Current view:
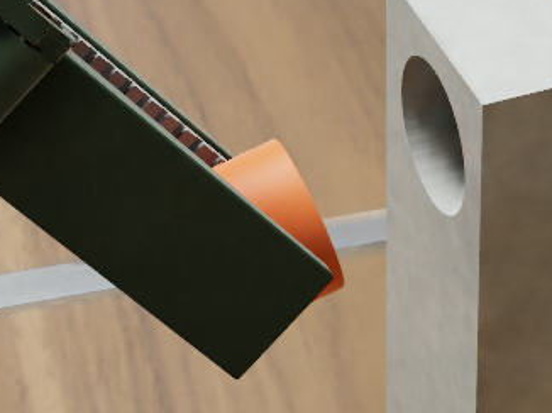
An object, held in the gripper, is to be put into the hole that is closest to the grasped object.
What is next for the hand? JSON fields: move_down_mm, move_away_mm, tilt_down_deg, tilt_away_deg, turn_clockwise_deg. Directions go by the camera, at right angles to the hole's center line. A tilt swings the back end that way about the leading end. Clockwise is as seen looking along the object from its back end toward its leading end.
{"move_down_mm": -7.7, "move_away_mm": 5.6, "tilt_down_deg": -11, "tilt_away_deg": -9, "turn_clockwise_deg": 0}
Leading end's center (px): (309, 213)
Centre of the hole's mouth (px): (432, 135)
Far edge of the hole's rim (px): (408, 142)
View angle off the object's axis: 83.7 degrees
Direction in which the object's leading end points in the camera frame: [0.90, -0.42, 0.12]
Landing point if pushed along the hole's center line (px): (453, 176)
